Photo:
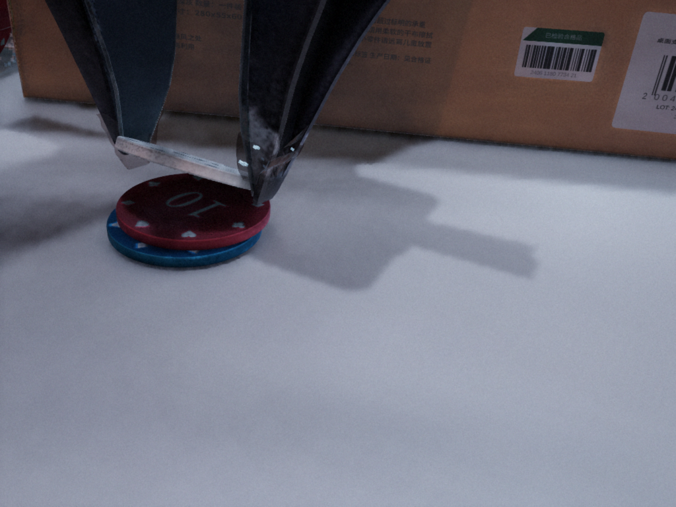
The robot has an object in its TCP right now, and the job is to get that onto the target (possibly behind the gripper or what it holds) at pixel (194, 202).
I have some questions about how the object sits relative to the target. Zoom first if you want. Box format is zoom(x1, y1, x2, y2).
zoom(70, 60, 330, 320)
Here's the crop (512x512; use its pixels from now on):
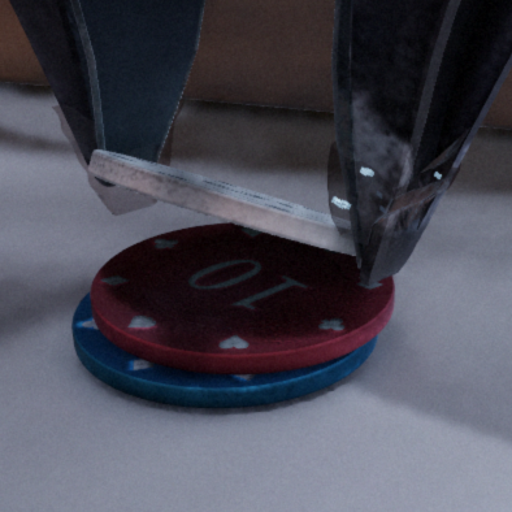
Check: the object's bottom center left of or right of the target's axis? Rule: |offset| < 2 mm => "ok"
ok
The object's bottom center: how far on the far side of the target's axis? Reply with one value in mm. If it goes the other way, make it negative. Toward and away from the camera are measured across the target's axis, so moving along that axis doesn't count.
0.4
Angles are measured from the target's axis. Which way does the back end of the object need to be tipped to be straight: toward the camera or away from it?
The back end needs to be tipped toward the camera.
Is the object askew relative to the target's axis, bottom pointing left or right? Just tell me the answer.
Left
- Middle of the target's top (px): (246, 281)
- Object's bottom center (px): (243, 217)
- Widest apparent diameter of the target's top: 304 px
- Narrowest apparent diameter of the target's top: 133 px
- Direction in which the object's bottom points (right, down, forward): [-0.29, 0.95, 0.11]
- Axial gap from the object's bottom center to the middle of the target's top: 8.9 mm
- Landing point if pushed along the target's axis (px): (246, 279)
